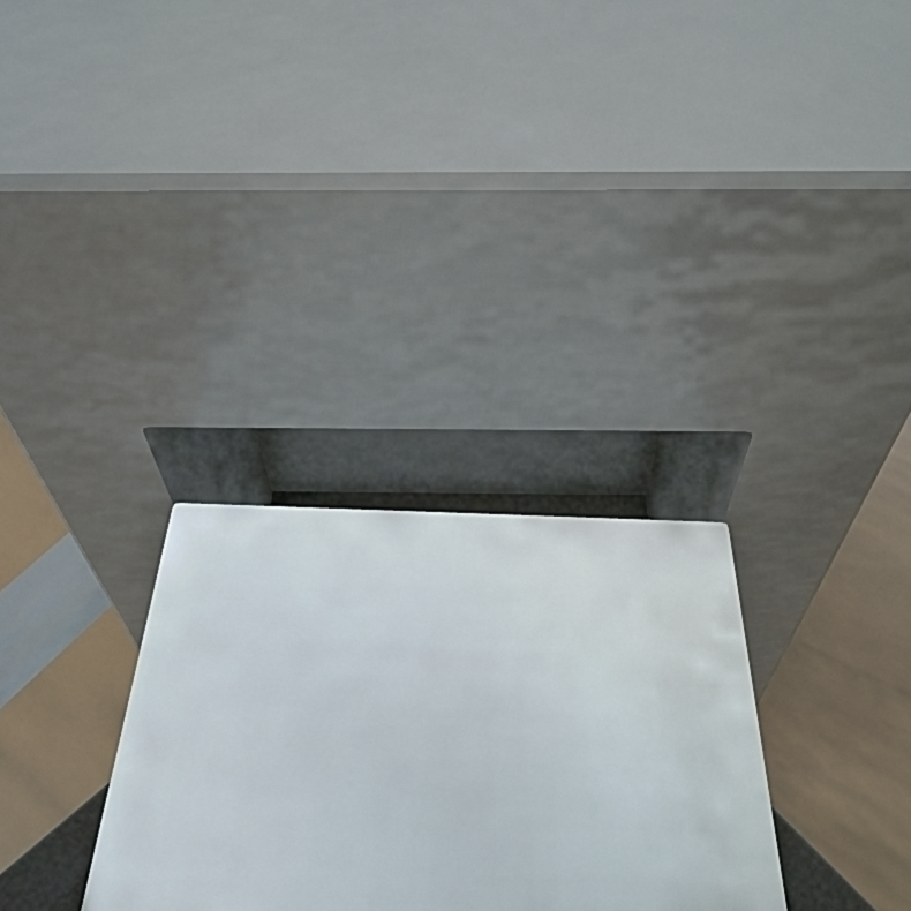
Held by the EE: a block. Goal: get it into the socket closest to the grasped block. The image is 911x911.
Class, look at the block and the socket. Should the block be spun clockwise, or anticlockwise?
anticlockwise
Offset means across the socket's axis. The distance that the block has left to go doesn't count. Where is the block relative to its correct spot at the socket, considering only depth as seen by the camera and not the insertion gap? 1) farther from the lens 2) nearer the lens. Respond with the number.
1
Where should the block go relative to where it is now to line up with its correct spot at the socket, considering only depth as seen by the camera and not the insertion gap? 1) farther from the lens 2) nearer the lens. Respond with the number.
2
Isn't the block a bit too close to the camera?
No
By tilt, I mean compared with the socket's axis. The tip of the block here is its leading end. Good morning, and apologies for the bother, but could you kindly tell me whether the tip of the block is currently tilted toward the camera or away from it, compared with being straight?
Toward
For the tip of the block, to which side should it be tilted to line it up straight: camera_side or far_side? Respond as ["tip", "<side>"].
["tip", "far_side"]
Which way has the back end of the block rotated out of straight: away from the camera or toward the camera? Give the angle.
Away from the camera, 4°
